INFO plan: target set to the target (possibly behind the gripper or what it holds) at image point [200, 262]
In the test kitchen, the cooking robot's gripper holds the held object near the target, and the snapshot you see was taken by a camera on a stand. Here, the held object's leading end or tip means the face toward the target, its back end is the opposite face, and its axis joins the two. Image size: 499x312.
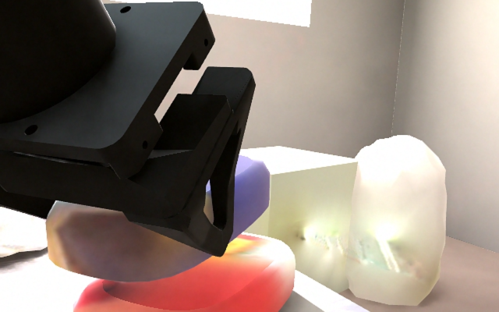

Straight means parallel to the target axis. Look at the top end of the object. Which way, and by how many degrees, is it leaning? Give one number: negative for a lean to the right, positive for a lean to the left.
+3.5°
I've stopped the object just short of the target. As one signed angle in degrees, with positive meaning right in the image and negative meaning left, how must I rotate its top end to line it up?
3.5°
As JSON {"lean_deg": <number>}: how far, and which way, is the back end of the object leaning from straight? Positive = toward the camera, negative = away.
{"lean_deg": 4.4}
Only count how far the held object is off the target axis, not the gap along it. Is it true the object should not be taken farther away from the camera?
No
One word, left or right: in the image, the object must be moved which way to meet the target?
right
